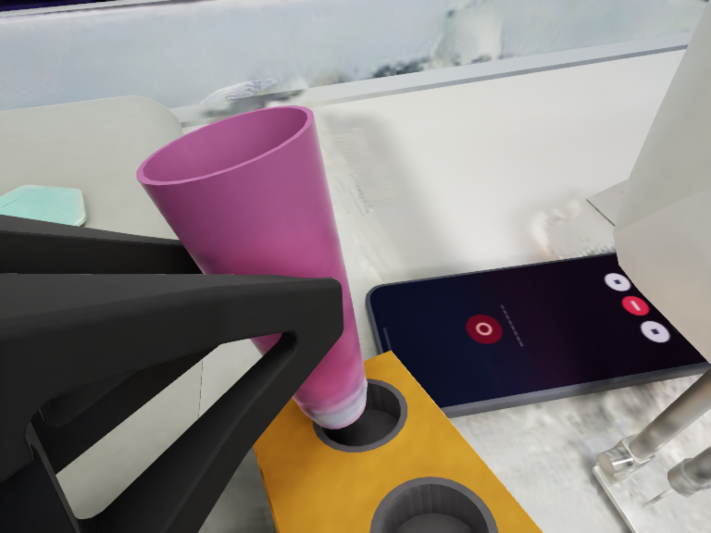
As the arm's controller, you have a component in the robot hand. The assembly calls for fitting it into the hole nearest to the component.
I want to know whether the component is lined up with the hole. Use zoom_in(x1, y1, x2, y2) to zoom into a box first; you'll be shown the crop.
zoom_in(130, 80, 550, 500)
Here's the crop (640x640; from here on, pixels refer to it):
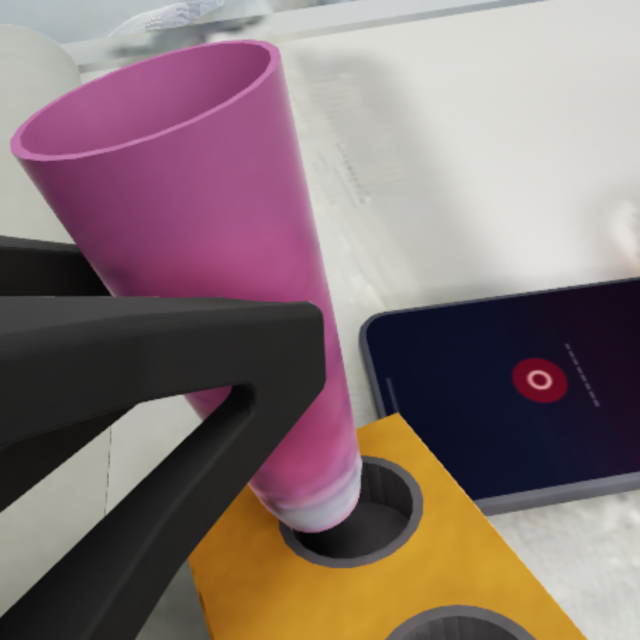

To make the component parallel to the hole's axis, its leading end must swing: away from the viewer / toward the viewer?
Toward

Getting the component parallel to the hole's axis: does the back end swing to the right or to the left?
Right

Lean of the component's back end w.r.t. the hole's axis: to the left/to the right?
Left

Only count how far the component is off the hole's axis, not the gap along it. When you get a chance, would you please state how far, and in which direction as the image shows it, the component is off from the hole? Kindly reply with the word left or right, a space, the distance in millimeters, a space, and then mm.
left 5.7 mm

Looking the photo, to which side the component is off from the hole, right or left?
Left

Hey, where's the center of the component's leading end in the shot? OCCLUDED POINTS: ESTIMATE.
[318, 495]

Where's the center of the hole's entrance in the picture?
[350, 506]

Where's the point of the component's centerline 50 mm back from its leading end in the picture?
[235, 300]

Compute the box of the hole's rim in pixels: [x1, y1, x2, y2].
[288, 462, 413, 558]

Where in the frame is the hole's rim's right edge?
[411, 492]

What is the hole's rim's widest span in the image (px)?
126 px

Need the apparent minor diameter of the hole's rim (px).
94 px

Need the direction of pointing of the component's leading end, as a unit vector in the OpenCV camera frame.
[0.24, 0.79, 0.56]

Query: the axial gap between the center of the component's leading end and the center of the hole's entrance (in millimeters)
4.5 mm

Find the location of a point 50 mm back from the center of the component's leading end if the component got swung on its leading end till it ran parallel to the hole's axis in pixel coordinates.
[269, 274]

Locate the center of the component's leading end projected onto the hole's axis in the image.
[347, 490]

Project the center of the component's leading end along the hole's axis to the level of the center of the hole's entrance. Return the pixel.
[322, 511]

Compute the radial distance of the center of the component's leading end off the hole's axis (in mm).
5.8 mm
